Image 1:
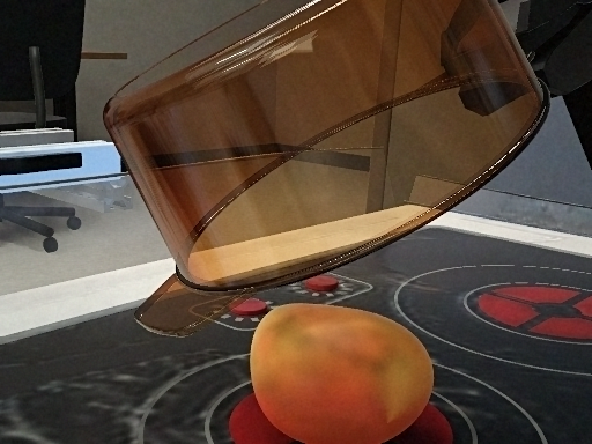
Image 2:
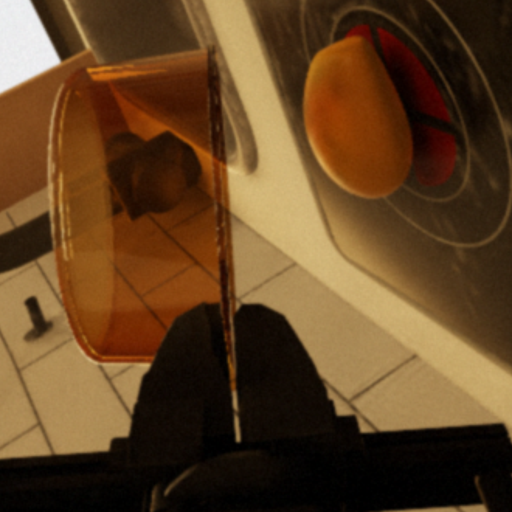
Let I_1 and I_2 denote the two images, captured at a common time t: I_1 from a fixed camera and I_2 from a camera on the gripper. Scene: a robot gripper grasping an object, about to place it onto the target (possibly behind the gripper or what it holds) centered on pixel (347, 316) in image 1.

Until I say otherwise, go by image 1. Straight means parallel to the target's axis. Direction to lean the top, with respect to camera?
Away from the camera.
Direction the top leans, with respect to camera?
Toward the camera.
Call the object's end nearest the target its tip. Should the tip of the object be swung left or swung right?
It should be swung left.
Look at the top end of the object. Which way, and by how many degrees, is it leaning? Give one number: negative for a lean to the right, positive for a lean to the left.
+28.3°
